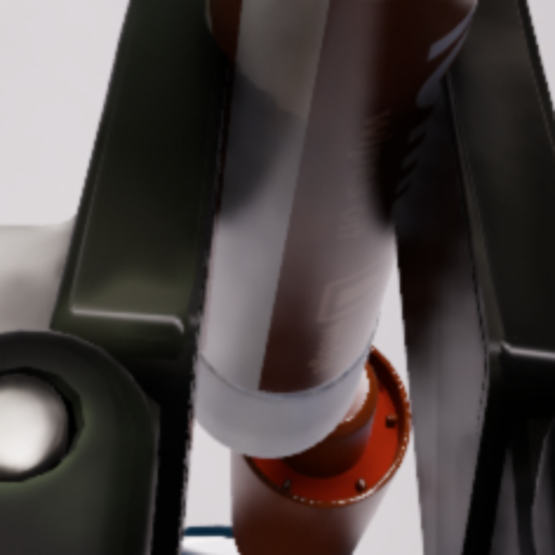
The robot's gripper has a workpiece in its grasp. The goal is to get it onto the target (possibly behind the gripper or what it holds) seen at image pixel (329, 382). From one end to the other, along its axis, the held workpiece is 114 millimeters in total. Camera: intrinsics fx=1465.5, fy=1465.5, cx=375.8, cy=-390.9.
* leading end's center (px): [269, 356]
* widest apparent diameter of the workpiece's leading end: 197 px
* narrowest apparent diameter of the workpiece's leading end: 184 px
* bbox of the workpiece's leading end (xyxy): [176, 263, 361, 458]
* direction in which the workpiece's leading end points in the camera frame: [-0.12, 0.71, 0.69]
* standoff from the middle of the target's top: 7 mm
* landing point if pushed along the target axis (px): [260, 398]
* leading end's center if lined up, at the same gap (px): [340, 340]
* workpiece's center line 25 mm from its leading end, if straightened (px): [303, 195]
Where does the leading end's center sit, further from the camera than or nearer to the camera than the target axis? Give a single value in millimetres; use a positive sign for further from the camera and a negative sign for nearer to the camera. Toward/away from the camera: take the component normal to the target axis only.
-4
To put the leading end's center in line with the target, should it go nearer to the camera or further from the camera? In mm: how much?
4 mm further
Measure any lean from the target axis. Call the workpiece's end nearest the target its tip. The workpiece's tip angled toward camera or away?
away
